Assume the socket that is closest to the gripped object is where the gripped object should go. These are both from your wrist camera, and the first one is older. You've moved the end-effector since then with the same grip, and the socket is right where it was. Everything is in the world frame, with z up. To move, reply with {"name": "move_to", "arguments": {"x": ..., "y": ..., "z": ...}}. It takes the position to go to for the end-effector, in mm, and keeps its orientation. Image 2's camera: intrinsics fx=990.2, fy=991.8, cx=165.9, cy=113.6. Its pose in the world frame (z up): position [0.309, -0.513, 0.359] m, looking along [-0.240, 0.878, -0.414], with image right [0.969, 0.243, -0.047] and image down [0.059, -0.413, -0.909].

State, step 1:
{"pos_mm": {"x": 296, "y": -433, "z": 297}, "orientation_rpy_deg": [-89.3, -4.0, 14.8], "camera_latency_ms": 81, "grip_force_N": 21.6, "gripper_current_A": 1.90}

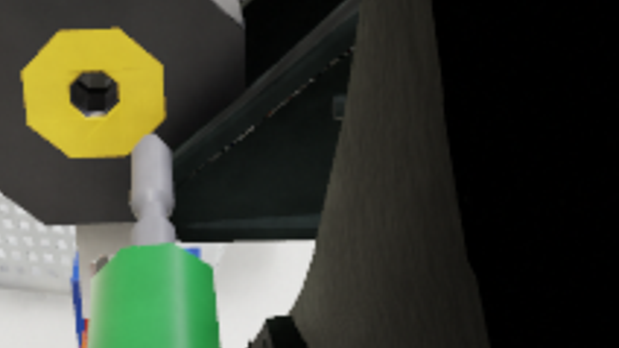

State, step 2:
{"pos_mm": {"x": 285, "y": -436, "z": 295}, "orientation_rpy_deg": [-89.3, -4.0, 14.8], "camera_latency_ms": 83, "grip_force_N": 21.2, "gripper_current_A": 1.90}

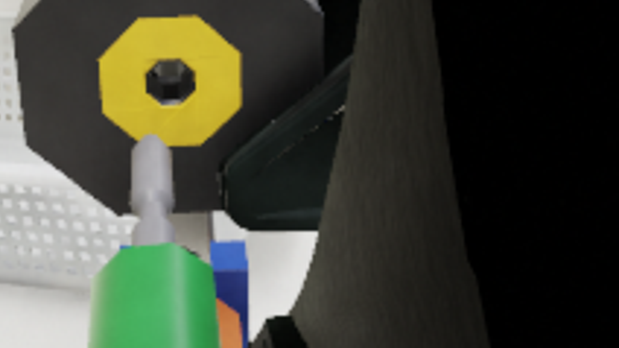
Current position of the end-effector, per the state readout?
{"x": 285, "y": -436, "z": 295}

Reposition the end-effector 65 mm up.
{"name": "move_to", "arguments": {"x": 285, "y": -436, "z": 360}}

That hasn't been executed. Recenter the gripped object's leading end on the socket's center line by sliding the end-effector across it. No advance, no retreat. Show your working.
Now at {"x": 285, "y": -436, "z": 295}
Move by {"x": 3, "y": 1, "z": 6}
x: 285 + 3 = 288
y: -436 + 1 = -435
z: 295 + 6 = 301
So: {"name": "move_to", "arguments": {"x": 288, "y": -435, "z": 301}}
